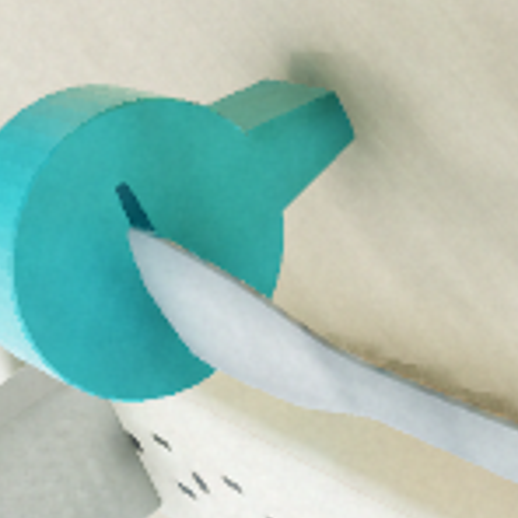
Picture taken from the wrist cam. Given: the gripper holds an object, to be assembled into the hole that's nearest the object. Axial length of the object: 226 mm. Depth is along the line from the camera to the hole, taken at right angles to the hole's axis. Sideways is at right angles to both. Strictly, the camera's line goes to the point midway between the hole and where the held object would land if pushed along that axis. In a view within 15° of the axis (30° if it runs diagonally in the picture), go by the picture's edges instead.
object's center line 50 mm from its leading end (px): (317,355)
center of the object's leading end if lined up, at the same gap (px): (164,254)
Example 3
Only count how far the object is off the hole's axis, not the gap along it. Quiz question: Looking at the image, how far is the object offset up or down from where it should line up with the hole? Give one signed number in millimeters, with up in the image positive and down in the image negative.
-5 mm
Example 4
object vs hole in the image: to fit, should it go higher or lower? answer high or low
high
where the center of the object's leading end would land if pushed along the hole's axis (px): (141,280)
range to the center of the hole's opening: 27.0 cm
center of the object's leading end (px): (150,283)
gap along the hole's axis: 3 mm
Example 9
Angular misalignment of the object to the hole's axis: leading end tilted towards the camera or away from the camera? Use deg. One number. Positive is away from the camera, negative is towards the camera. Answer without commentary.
4
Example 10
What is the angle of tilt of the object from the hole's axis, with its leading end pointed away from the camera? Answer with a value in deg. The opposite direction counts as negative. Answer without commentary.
4
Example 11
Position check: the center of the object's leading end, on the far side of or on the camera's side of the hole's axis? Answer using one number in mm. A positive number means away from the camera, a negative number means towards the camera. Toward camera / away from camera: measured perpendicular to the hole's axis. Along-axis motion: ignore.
0
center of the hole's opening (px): (154,250)
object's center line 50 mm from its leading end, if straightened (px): (338,360)
